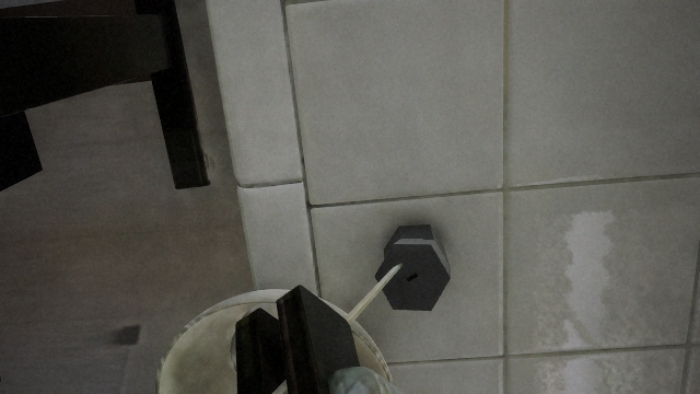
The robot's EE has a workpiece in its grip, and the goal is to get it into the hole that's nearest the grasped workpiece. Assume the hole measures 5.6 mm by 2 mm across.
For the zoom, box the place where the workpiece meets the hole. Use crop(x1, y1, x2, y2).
crop(340, 210, 450, 320)
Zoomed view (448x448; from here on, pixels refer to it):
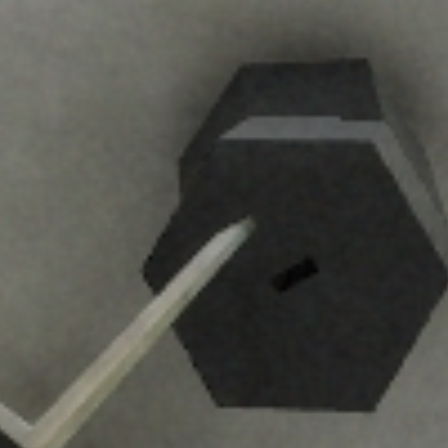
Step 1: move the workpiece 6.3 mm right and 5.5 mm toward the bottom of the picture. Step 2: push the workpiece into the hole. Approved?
Not yet. Swing the workpiece's back end 4° right and 4° toward the top of the picture, pivoting on its leading end. Then make that move, and slide it straight in.
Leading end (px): x=235, y=231
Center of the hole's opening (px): x=294, y=275
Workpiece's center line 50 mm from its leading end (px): x=148, y=326
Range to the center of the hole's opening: 26.2 cm
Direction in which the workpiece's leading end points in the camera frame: [0.25, -0.05, 0.97]
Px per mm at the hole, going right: 8.7
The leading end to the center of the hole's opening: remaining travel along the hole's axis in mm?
Can't tell exactly from nearly end-on: probably 0 to 23 mm. A look from the side would settle it.
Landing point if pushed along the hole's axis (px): x=239, y=226
